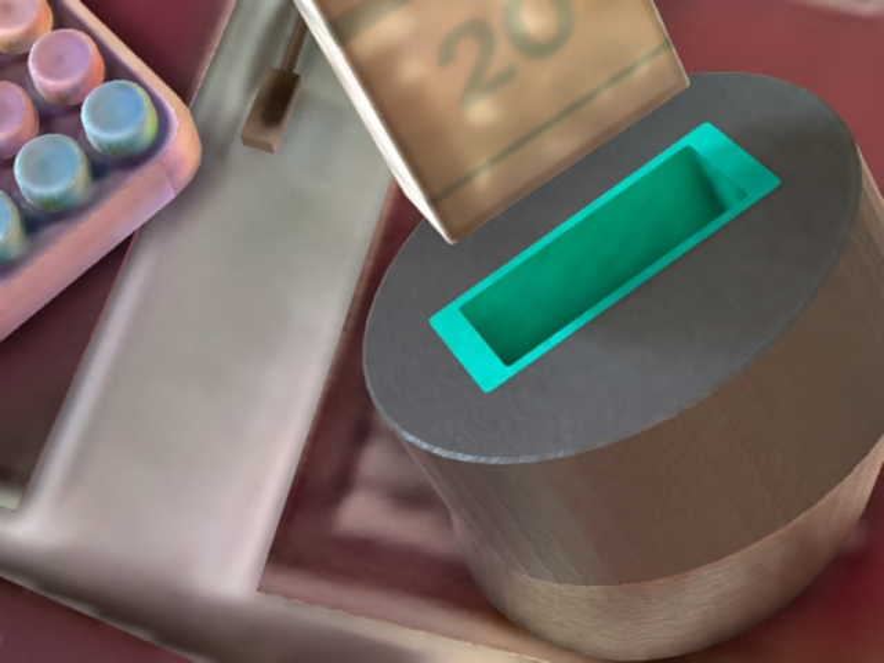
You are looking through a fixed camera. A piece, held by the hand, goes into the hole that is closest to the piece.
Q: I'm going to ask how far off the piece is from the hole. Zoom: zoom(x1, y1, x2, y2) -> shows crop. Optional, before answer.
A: zoom(330, 0, 830, 500)
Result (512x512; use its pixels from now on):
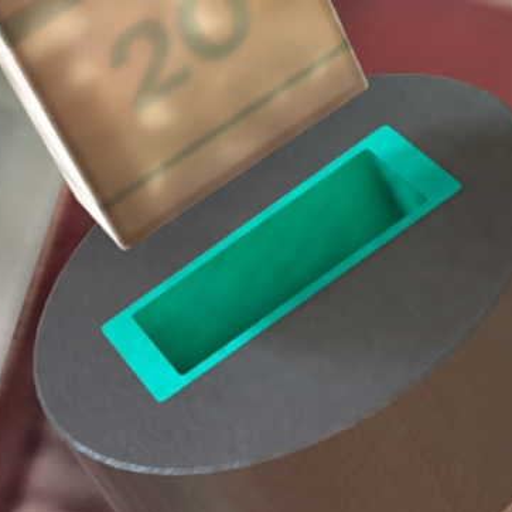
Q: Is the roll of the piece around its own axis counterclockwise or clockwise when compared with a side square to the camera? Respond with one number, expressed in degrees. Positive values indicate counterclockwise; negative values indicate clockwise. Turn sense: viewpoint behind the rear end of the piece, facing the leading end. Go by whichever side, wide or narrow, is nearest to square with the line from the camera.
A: 11
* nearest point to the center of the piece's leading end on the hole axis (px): (221, 166)
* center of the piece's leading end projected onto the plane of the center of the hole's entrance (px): (274, 235)
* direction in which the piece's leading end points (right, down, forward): [0.41, 0.68, 0.60]
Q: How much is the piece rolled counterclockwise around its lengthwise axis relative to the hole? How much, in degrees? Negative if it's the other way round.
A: 1
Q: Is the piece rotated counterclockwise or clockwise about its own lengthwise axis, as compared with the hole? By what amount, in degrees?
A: 1° counterclockwise
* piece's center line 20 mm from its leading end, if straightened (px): (173, 63)
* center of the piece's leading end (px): (220, 143)
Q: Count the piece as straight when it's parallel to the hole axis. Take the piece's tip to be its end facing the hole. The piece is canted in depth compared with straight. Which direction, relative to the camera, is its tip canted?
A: Away from the camera
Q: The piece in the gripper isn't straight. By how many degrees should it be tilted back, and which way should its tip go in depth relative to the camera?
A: 2°, tip toward the camera
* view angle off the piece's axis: 56°
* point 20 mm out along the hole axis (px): (231, 183)
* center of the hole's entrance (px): (276, 259)
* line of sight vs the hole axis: 55°
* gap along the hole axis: 24 mm
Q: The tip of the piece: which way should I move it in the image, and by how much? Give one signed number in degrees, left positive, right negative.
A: -3°
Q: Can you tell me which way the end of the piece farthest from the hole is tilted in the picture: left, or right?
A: Right
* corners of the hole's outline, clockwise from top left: (130, 315), (366, 147), (429, 199), (181, 377)
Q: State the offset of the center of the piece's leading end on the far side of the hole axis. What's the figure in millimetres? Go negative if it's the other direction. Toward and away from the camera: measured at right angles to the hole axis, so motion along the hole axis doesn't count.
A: 7
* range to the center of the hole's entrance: 42.4 cm
